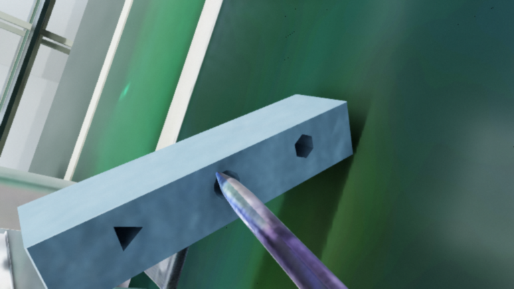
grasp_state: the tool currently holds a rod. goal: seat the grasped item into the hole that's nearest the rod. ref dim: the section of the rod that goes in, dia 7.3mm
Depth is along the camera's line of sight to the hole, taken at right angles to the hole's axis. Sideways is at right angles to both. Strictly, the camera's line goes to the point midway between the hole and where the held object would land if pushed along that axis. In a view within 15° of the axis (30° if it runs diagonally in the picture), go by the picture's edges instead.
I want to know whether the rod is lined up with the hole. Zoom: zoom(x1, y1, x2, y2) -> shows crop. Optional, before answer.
zoom(160, 110, 260, 210)
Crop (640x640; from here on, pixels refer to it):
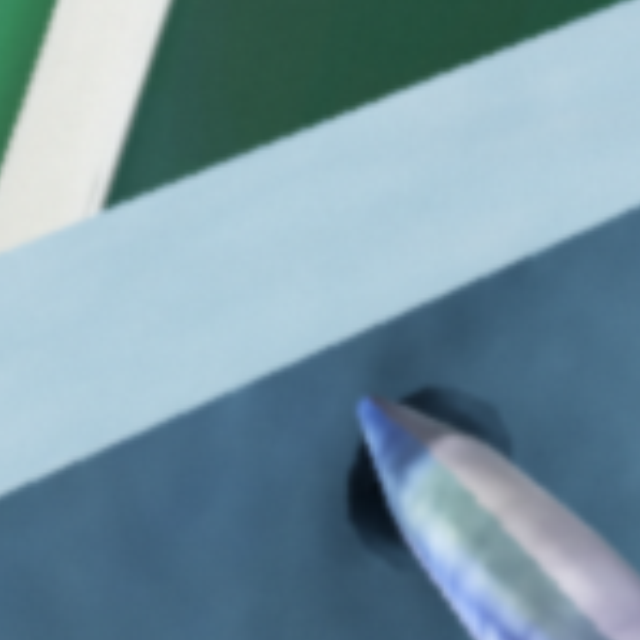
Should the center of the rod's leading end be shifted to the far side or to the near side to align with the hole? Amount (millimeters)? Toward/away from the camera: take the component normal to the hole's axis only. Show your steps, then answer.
Leading end at [372, 408], hole at [432, 478]
Gap along the axis ≈ 2.4 mm
Pushed straight in, it lands at [353, 398]
Its miss has a component of 108.0 px to the near side
Scale that way ≈ 13.09 px/mm
Offset = 108.0 / 13.09 = 8.3 mm
=> far side, 8.3 mm
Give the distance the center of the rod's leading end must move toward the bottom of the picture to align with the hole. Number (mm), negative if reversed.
+2.1
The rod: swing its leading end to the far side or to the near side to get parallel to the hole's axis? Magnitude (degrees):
near side, 2°
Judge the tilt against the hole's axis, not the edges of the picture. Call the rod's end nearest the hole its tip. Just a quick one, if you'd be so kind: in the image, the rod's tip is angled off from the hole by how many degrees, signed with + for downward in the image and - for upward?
-10°
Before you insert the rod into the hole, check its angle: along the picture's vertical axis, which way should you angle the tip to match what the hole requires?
Down
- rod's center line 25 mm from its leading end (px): [543, 594]
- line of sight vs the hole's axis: 35°
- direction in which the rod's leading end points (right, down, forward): [-0.45, -0.33, 0.83]
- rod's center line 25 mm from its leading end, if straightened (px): [599, 530]
